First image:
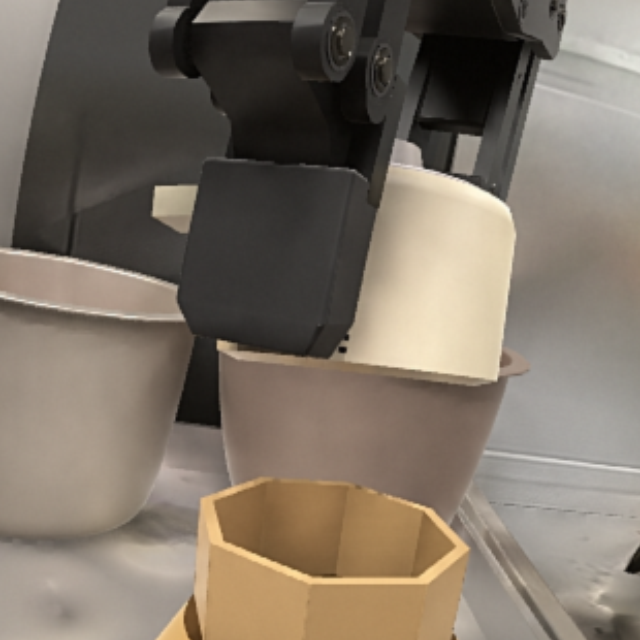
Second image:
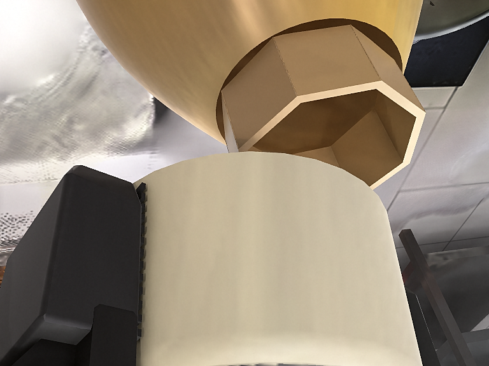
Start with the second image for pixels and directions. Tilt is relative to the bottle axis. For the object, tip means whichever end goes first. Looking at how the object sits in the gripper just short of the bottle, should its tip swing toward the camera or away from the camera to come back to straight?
Its tip should swing 3° toward the camera.

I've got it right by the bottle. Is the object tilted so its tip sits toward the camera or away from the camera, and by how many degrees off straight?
Tip away from the camera, 3°

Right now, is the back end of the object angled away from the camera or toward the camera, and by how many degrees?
Toward the camera, 3 degrees

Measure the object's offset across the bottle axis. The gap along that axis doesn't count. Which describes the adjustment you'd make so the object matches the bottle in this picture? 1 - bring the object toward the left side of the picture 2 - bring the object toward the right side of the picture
2

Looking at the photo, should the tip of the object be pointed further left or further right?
It should be pointed further left.

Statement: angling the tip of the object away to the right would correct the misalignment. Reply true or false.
false

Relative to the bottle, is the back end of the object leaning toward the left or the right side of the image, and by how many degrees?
Toward the left side, 10 degrees

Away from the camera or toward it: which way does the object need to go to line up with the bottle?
away

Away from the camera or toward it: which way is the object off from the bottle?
toward

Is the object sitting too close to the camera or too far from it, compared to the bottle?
Too close
